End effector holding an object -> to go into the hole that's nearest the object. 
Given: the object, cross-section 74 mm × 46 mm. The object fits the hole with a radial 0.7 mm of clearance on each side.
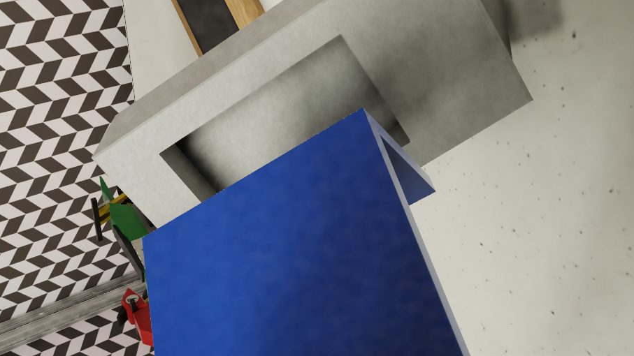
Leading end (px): (290, 205)
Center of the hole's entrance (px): (286, 147)
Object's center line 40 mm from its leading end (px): (325, 333)
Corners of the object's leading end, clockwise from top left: (141, 237), (362, 106), (429, 176), (237, 278)
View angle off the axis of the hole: 25 degrees
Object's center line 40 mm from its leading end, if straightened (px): (296, 290)
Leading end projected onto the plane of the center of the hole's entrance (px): (286, 148)

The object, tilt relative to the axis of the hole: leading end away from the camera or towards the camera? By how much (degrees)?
Towards, 28 degrees

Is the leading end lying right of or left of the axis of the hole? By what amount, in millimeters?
0.0 mm

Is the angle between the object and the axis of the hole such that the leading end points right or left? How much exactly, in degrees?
Left, 10 degrees

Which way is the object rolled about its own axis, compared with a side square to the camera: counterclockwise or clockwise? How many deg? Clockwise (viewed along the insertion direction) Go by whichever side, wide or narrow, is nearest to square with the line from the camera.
Counterclockwise, 25 degrees

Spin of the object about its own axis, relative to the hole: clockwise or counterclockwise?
Counterclockwise

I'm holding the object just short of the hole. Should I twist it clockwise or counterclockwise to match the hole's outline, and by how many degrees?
Clockwise, 3 degrees.
